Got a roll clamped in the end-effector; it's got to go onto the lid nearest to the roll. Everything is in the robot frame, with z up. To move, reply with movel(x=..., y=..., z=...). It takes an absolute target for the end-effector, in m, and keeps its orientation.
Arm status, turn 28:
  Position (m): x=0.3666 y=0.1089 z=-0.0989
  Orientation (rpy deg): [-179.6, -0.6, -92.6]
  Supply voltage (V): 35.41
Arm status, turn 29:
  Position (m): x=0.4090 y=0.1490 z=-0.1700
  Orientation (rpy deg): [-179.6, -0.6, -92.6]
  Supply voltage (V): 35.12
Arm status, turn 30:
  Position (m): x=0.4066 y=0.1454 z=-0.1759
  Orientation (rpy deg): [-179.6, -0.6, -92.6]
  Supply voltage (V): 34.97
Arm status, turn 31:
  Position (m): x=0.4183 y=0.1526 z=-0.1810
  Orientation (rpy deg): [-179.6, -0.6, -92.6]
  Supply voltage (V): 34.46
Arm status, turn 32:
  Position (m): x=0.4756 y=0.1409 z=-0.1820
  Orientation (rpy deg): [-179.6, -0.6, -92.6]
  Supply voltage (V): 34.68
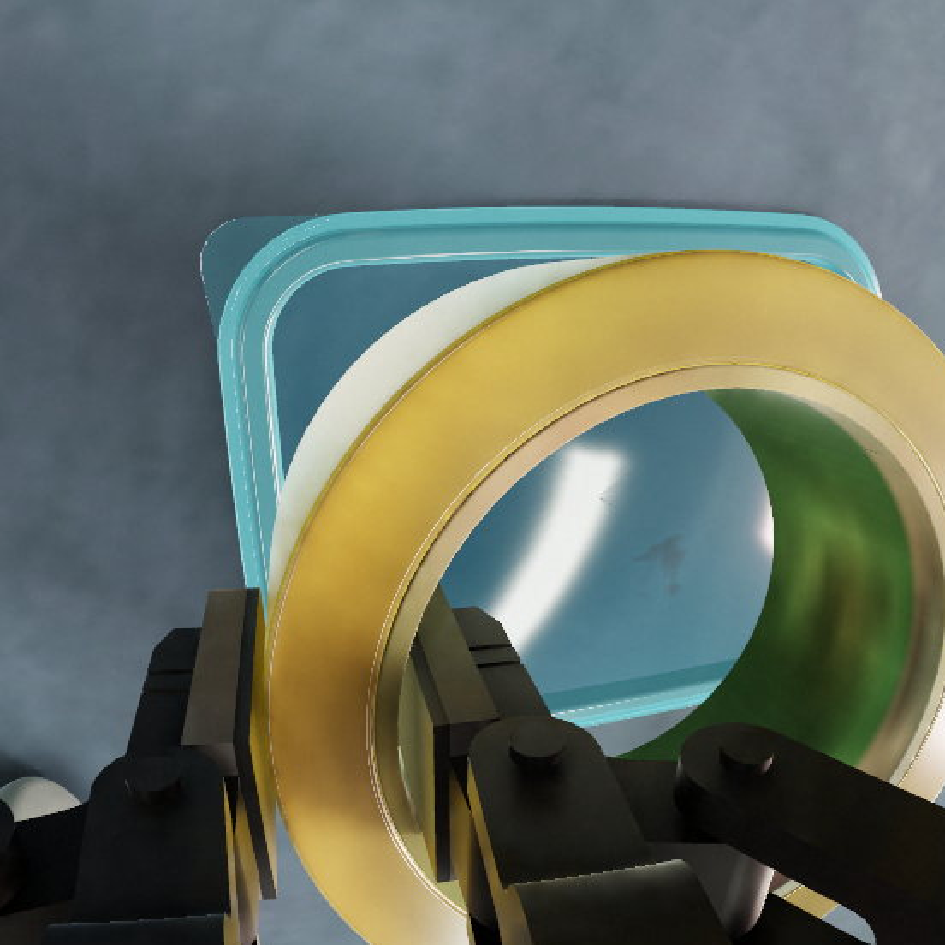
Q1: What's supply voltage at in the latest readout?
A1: 34.68 V

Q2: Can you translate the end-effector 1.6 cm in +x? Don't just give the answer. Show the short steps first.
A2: Now at x=0.4756 y=0.1409 z=-0.1820
Move by x=0.0160 y=0.0000 z=0.0000
x: 0.4756 + 0.0160 = 0.4916
y: 0.1409 + 0.0000 = 0.1409
z: -0.1820 + 0.0000 = -0.1820
Final answer: movel(x=0.4916, y=0.1409, z=-0.1820)

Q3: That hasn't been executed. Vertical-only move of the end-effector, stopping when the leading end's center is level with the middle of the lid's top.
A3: movel(x=0.4756, y=0.1409, z=-0.2078)
